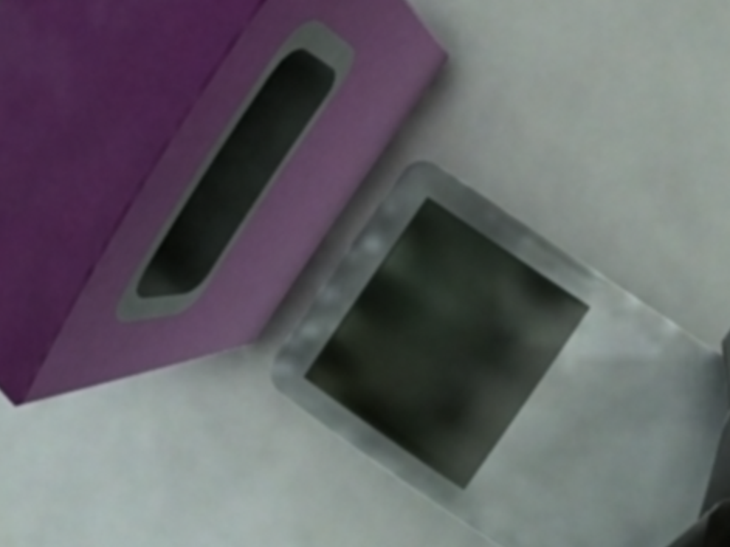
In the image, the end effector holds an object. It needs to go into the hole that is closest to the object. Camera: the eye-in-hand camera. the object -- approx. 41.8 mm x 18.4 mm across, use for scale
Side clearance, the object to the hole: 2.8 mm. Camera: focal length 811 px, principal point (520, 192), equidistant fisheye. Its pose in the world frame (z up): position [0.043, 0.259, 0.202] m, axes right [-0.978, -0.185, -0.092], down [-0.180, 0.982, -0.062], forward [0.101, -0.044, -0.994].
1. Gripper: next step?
Roll the object 7 degrees anticlockwise, as seen from its tail end. Then push it straight in.
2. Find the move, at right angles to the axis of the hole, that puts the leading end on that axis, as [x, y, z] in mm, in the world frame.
[-0.1, -0.3, -0.4]
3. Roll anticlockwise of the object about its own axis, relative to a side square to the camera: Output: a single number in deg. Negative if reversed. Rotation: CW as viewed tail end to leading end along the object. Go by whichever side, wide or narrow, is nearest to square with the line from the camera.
4
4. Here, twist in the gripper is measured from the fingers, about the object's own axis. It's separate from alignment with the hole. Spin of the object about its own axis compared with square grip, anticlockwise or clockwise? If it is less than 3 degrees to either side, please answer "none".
clockwise
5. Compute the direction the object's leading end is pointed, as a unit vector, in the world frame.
[0.92, -0.40, 0.02]
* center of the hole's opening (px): (237, 180)
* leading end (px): (344, 267)
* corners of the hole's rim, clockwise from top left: (293, 41), (342, 74), (197, 292), (126, 300)
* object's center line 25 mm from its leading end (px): (477, 360)
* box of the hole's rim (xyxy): [126, 41, 342, 300]
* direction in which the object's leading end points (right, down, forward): [-0.83, -0.56, 0.09]
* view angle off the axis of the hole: 67 degrees
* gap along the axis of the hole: 23 mm
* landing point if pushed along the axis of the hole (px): (235, 181)
